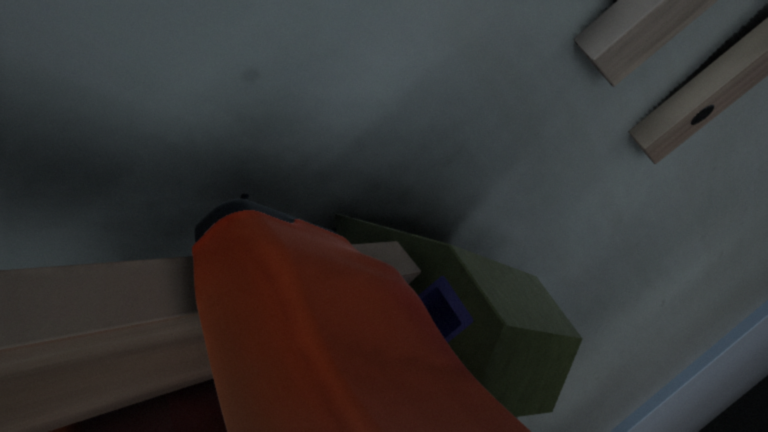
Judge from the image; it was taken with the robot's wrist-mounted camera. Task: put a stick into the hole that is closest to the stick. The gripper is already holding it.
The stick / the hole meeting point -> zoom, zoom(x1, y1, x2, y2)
zoom(140, 92, 480, 432)
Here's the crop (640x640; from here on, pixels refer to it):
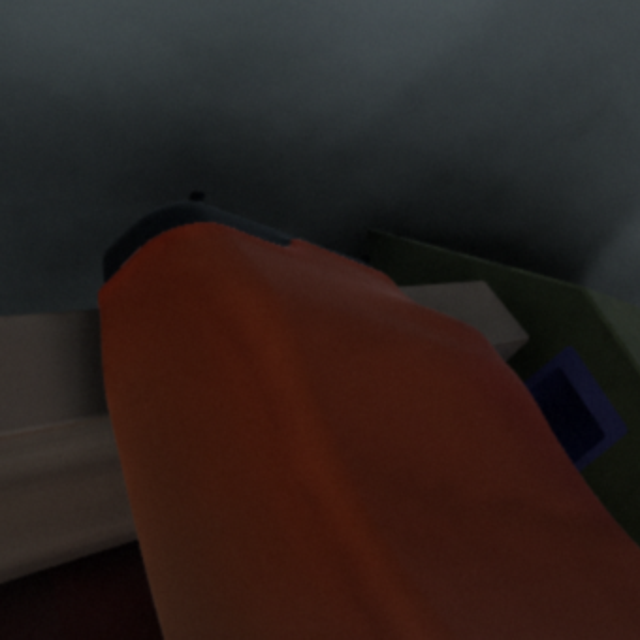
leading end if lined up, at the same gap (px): [490, 458]

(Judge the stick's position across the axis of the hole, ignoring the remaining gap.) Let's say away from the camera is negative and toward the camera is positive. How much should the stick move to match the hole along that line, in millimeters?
+6.4 mm

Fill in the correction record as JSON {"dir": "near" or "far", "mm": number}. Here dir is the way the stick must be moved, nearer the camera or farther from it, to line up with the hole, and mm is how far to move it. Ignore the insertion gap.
{"dir": "near", "mm": 6.4}
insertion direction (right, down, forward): [0.49, 0.19, 0.85]
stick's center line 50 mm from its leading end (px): [121, 434]

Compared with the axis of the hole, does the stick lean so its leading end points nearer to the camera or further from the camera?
further

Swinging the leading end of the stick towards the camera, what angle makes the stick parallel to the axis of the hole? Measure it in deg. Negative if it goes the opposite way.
7

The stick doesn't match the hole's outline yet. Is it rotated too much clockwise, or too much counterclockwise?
It's rotated too much counterclockwise.

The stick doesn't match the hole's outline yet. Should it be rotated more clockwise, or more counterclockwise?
It should be rotated more clockwise.
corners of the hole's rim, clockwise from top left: [419, 480], [559, 365], [607, 437], [461, 553]
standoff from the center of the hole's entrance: 4.0 mm

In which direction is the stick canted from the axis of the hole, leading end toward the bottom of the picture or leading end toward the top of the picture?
up
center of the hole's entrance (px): [510, 460]
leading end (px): [445, 367]
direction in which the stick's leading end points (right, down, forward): [0.40, 0.00, 0.91]
